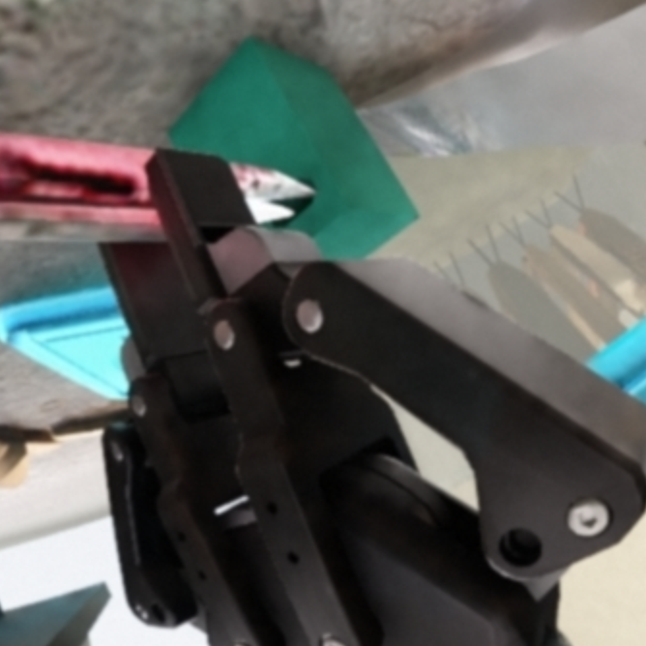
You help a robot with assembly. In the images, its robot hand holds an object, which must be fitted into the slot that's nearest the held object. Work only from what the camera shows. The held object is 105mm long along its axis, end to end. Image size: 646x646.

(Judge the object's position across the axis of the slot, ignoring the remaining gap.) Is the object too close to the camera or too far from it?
Too close
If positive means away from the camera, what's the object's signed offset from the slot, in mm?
-7.9 mm
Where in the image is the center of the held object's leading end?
(304, 203)
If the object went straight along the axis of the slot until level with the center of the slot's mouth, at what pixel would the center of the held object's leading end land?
(310, 203)
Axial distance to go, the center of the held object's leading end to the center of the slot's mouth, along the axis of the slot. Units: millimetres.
3.4 mm
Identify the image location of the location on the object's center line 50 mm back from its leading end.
(182, 193)
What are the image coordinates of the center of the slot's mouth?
(291, 203)
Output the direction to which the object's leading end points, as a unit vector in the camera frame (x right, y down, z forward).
[0.65, 0.01, 0.76]
